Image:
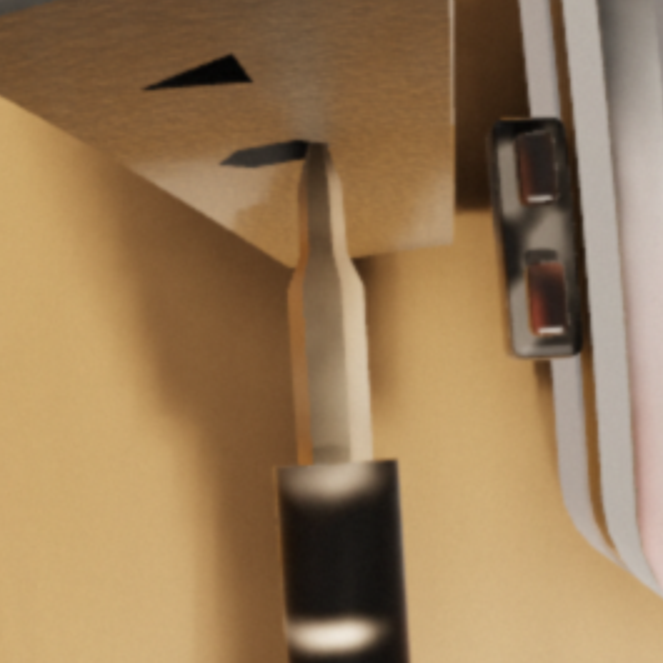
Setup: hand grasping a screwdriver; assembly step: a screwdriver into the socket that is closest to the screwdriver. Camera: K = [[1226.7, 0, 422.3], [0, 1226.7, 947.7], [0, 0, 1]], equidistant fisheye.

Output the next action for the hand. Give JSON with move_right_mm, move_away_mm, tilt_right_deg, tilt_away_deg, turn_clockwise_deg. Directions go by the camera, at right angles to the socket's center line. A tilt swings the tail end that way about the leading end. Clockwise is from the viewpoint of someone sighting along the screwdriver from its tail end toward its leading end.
{"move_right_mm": -2.4, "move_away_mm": 2.2, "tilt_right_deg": 5, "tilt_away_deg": 1, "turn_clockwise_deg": 0}
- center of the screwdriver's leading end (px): (317, 144)
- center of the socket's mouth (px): (274, 154)
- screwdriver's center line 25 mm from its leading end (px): (342, 575)
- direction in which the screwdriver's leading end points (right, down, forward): [-0.05, -0.91, -0.42]
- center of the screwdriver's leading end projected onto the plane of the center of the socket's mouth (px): (316, 140)
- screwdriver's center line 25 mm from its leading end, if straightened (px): (382, 569)
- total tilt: 5 degrees
